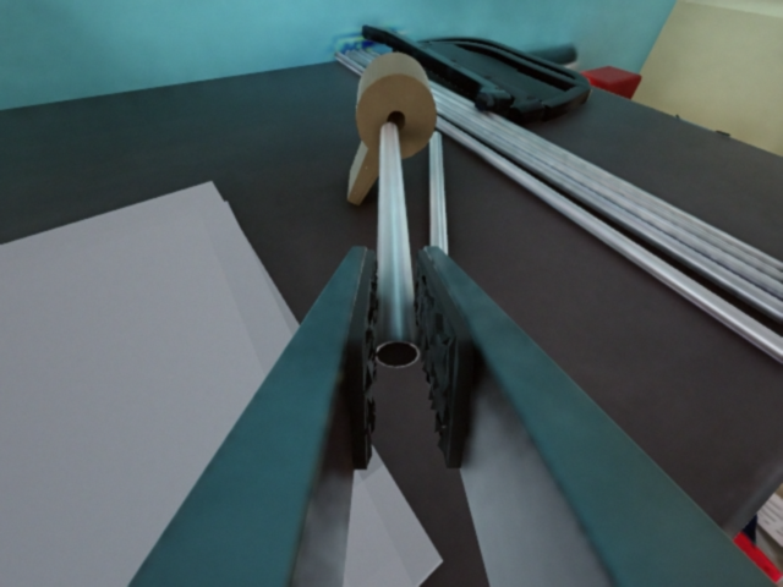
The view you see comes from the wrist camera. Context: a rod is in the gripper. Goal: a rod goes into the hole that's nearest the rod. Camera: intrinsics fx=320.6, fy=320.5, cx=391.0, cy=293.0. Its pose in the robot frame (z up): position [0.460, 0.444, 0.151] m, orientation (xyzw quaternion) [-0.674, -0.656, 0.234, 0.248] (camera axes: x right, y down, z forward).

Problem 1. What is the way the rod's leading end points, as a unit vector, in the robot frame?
[-0.99, 0.02, -0.11]
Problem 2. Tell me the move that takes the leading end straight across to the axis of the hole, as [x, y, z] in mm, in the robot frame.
[0.0, 4.7, 5.1]
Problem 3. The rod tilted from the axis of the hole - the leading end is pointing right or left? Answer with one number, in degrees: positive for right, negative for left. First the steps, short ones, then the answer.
Leading end at [389, 131]
50 mm back along its center line: [390, 161]
If it were straight, that would be at [391, 172]
The difference has a component of 0.4 px left
At about 1.85 px/mm, that's 0.4 / 1.85 = 0.2 mm
Its tail end leans asin(0.2 / 50) = 0° that way
=> 0
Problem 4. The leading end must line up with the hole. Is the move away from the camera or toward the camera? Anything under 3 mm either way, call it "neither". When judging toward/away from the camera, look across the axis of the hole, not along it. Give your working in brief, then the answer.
Leading end at [389, 131], hole at [396, 121]
Gap along the axis ≈ 3.4 mm
Pushed straight in, it lands at [389, 129]
Its miss has a component of 7.5 px away from the camera
Scale that way ≈ 1.61 px/mm
Offset = 7.5 / 1.61 = 4.7 mm
=> Toward
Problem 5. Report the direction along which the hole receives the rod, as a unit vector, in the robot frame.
[-1.00, 0.00, 0.00]
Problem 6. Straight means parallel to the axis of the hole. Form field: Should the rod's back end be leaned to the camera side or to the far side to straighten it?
The back end should be leaned 7° to the far side.
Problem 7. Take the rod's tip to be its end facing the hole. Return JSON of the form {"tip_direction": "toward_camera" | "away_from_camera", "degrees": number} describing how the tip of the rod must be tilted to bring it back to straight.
{"tip_direction": "toward_camera", "degrees": 7}
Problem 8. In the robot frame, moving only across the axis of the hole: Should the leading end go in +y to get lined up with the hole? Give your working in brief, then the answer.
Move right ≈ 5.1 mm, along [0.00, 1.00, 0.09]
Move away from the camera ≈ -4.7 mm, along [0.00, 0.09, -1.00]
y: 5.1 × 1.0 + -4.7 × 0.09 = 4.7 mm
=> Yes
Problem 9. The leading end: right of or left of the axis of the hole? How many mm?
Left, 5.1 mm
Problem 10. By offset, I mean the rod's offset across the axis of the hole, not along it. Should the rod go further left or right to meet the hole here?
right
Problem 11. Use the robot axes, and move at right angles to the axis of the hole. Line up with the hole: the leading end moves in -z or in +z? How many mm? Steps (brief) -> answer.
Move right ≈ 5.1 mm, along [0.00, 1.00, 0.09]
Move away from the camera ≈ -4.7 mm, along [0.00, 0.09, -1.00]
z: 5.1 × 0.09 + -4.7 × -1.0 = 5.2 mm
=> +z, 5.2 mm
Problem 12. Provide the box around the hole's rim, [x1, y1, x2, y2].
[386, 110, 405, 130]
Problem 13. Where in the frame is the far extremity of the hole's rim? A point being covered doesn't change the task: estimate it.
[397, 130]
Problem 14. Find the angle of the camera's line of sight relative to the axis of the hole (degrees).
22°
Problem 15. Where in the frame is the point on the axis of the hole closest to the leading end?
[396, 123]
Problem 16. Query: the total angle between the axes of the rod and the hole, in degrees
7°
